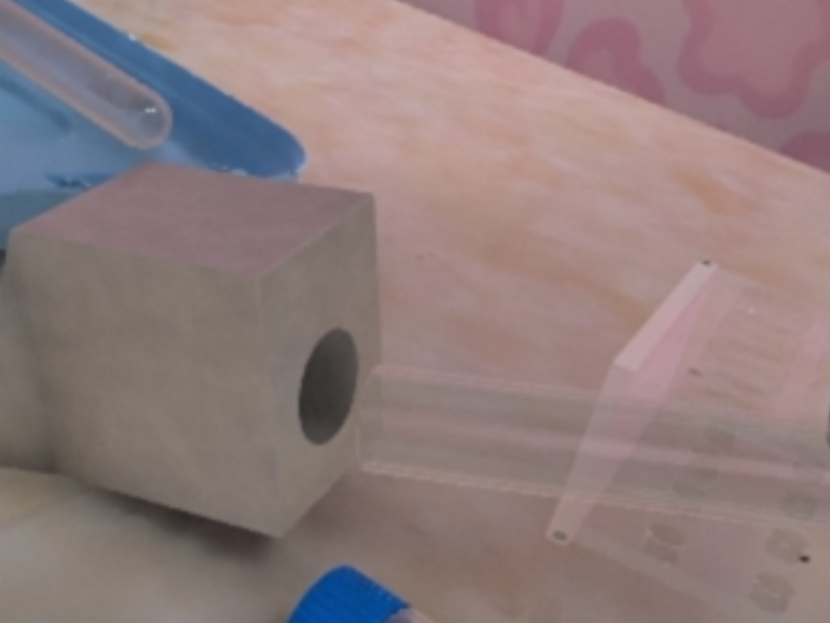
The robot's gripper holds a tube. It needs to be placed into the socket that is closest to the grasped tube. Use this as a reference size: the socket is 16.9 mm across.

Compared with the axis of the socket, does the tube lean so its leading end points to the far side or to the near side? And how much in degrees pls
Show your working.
If it were straight, the tube would be seen about 65° from end-on
It's seen about 76° from end-on
Its tail end leans 76 - 65 = 11° to the far side, so its leading end points to the near side
Answer: Near side, 11°
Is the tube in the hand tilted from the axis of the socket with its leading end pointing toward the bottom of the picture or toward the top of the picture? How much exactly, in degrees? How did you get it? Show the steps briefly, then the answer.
Leading end at (371, 417)
50 mm back along its center line: (733, 465)
If it were straight, that would be at (723, 498)
The difference has a component of 35.2 px toward the top of the picture
At about 7.74 px/mm, that's 35.2 / 7.74 = 4.5 mm
Its tail end leans asin(4.5 / 50) = 5° that way, so its leading end points toward the bottom of the picture
Answer: Down, 5°
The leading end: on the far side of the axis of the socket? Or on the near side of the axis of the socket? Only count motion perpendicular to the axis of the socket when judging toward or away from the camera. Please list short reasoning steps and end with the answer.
Leading end at (371, 417), socket at (329, 386)
Gap along the axis ≈ 5.8 mm
Pushed straight in, it lands at (335, 409)
Its miss has a component of 11.3 px to the far side
Scale that way ≈ 3.18 px/mm
Offset = 11.3 / 3.18 = 3.6 mm
Answer: Far side
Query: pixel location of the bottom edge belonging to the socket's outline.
(316, 445)
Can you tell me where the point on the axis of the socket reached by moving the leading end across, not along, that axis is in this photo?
(365, 394)
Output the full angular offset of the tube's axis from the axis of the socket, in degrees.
12°
